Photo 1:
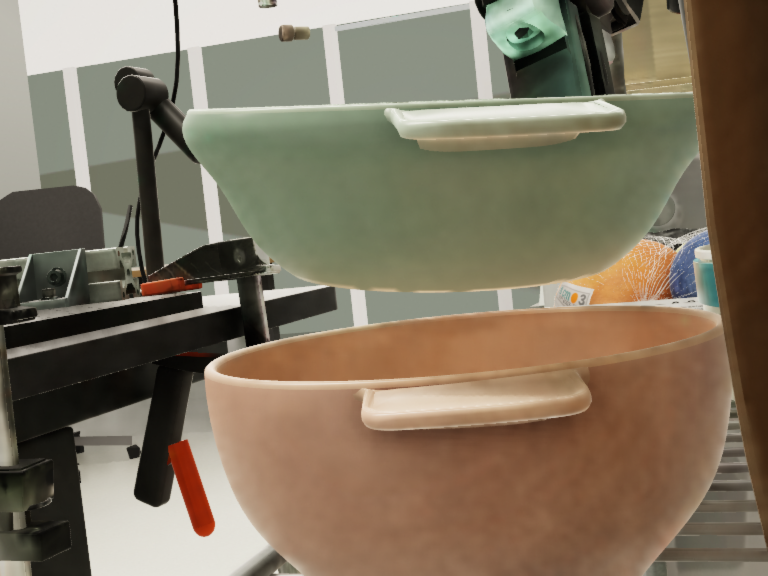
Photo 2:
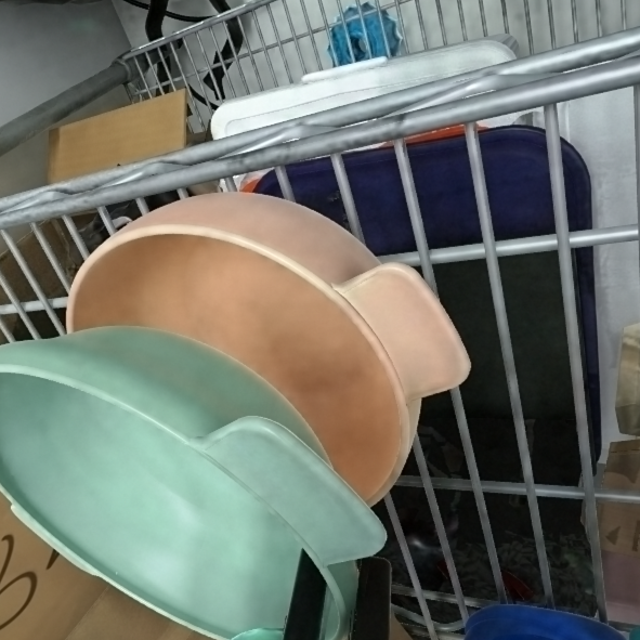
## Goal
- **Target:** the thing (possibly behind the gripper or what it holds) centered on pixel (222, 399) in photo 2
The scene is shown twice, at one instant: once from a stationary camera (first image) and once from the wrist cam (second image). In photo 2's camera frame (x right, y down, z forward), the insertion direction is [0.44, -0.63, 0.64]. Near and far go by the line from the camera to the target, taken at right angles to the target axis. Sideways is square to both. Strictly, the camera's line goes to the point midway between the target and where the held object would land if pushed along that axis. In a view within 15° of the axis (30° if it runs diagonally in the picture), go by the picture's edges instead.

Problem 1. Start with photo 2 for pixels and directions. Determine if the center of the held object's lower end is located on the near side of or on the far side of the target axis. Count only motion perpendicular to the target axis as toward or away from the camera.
near side
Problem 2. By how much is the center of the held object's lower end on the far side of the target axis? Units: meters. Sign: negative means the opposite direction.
-0.0055
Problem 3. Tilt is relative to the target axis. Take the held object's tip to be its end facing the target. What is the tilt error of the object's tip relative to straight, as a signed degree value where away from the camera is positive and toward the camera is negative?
-7.7°
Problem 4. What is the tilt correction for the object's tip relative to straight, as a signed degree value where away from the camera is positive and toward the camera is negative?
+7.7°
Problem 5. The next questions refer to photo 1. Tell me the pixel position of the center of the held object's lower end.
(449, 263)
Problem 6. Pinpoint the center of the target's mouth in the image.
(462, 337)
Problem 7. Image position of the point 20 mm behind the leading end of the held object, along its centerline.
(447, 179)
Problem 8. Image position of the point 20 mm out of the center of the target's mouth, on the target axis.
(453, 252)
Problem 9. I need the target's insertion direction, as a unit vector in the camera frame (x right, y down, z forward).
[0.10, 0.99, 0.06]
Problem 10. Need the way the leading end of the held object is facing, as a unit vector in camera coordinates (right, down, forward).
[0.03, 0.98, 0.18]
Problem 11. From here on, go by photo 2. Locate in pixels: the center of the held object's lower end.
(206, 428)
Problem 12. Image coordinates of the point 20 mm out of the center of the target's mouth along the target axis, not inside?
(192, 440)
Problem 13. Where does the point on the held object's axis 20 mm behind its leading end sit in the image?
(171, 480)
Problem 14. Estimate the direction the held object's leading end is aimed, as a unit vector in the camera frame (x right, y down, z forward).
[0.47, -0.70, 0.53]
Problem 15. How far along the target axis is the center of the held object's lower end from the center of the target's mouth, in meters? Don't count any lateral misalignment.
0.0174 m
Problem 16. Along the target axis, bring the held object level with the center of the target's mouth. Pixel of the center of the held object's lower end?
(232, 392)
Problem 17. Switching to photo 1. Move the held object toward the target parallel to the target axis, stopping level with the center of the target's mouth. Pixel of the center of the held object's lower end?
(456, 335)
